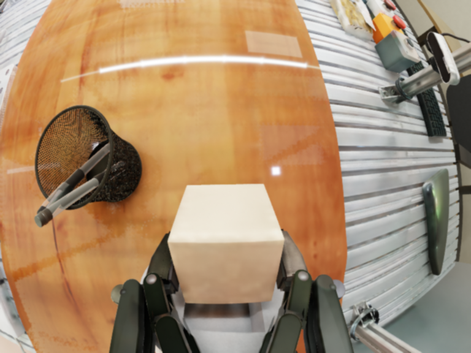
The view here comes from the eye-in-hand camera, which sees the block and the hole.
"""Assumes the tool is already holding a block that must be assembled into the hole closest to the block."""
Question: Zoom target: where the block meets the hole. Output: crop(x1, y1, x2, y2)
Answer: crop(120, 143, 330, 353)
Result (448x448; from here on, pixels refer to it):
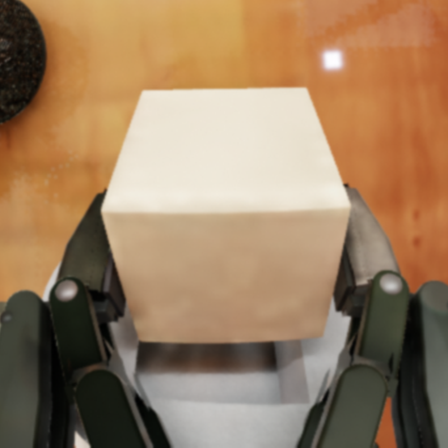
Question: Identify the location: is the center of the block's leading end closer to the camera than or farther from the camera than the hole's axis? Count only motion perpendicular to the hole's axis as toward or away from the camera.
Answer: farther
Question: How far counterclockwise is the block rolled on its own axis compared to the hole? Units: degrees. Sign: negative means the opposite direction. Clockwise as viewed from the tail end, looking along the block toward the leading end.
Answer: -1
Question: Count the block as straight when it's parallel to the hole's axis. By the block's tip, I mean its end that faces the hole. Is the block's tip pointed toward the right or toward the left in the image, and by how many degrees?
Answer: Toward the right, 13°
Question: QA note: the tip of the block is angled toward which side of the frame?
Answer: Right
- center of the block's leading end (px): (229, 270)
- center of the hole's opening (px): (221, 324)
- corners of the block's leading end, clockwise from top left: (158, 213), (297, 210), (323, 337), (139, 342)
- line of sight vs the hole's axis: 32°
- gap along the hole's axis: 18 mm
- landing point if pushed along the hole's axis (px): (220, 297)
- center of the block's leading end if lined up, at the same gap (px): (231, 299)
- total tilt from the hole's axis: 13°
